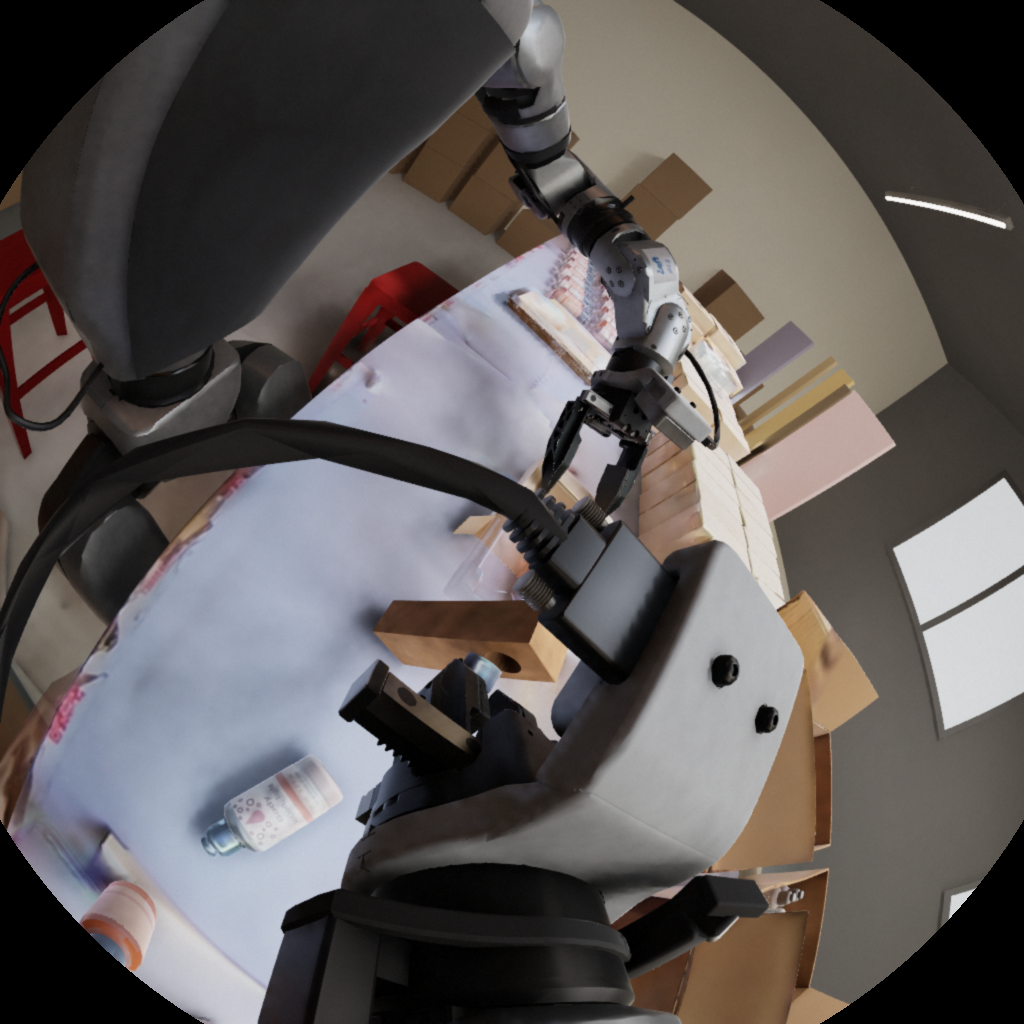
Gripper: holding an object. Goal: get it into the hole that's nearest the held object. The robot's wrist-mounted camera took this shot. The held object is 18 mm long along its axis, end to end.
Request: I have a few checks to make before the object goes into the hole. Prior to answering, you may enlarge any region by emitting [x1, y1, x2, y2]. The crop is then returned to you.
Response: [430, 590, 550, 710]
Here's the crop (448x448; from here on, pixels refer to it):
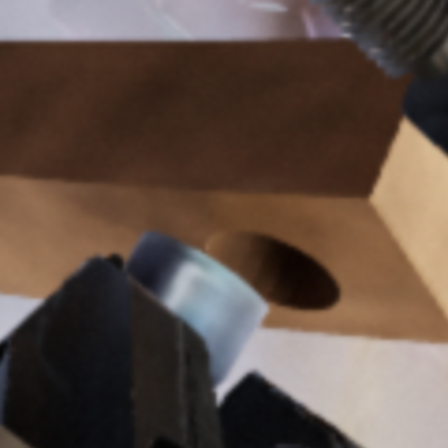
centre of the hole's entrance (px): [273, 271]
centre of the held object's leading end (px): [205, 271]
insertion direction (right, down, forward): [0.35, -0.61, 0.72]
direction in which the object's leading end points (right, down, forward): [0.49, -0.70, 0.52]
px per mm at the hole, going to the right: 8.0
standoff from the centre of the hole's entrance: 7 mm
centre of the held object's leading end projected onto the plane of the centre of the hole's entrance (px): [227, 225]
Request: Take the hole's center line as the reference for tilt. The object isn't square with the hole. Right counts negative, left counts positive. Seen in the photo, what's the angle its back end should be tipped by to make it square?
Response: -6°
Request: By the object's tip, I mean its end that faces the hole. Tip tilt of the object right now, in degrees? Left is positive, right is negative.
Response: -6°
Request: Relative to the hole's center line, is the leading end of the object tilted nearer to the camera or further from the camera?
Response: nearer
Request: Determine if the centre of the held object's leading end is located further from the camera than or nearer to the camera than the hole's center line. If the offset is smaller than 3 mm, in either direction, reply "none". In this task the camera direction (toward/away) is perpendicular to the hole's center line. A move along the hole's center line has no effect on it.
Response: nearer
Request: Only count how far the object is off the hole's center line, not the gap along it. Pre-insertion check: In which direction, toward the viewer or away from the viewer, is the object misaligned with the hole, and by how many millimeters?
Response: Toward the viewer, 7 mm
